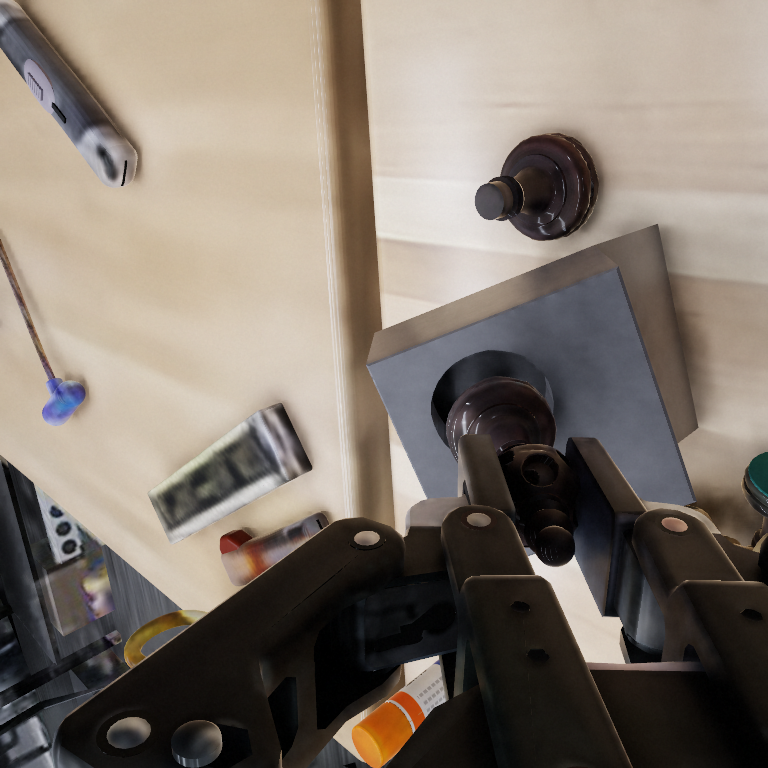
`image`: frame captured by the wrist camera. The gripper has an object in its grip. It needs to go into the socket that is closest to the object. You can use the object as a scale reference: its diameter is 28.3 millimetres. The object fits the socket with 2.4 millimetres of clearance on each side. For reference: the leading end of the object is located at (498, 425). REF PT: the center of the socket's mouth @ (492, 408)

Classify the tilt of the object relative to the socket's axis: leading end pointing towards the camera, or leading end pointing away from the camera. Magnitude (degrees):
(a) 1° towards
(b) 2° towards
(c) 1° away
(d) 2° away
d

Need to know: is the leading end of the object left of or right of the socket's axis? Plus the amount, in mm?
Right, 1 mm

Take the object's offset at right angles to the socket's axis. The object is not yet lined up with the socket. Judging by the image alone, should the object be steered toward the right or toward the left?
Toward the left

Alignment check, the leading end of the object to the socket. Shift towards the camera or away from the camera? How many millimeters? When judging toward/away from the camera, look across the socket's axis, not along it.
Towards, 3 mm

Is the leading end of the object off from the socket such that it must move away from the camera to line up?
No
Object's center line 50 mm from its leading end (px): (540, 507)
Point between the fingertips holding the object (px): (525, 473)
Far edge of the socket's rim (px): (503, 463)
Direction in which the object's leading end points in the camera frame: [-0.03, -0.28, 0.96]
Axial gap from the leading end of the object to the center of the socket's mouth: 5 mm
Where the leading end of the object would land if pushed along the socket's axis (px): (496, 419)
